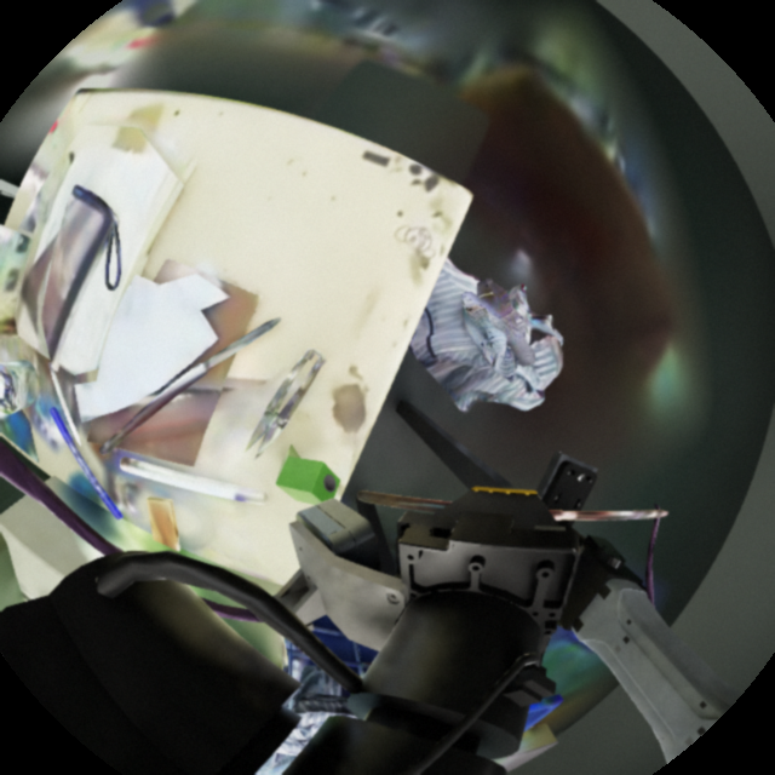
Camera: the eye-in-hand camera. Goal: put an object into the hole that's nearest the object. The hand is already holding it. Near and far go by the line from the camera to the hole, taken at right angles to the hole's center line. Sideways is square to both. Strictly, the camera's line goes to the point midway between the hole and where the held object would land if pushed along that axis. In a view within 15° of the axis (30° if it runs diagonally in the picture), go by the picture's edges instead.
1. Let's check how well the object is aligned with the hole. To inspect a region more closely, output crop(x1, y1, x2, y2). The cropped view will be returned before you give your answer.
crop(290, 400, 430, 540)
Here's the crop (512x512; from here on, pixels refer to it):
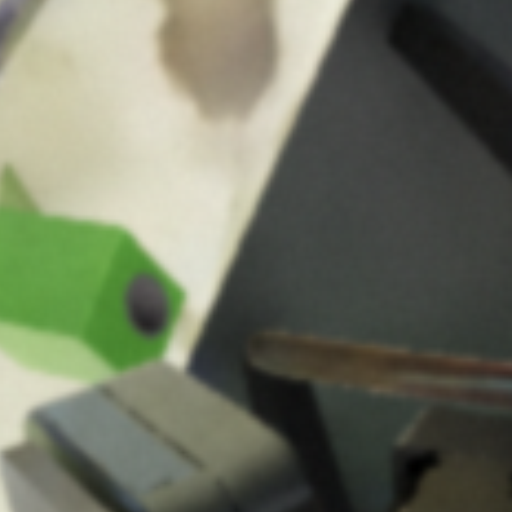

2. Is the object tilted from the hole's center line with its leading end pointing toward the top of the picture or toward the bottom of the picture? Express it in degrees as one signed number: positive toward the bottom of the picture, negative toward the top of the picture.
0

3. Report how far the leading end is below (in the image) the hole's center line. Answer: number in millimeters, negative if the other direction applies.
5.2

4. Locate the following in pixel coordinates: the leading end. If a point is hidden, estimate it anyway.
[256, 350]

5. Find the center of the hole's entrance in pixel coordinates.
[148, 306]

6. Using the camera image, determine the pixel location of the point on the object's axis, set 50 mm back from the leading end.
[495, 385]

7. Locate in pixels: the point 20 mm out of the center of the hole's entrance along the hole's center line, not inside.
[228, 320]

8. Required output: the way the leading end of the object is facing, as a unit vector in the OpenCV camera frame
[-0.91, 0.00, 0.42]

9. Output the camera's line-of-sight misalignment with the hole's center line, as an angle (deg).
57 deg

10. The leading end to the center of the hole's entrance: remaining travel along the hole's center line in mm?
28.4 mm

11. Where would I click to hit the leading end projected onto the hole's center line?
[264, 325]

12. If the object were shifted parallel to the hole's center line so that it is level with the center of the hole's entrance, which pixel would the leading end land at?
[139, 329]

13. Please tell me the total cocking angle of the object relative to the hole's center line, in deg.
1 deg
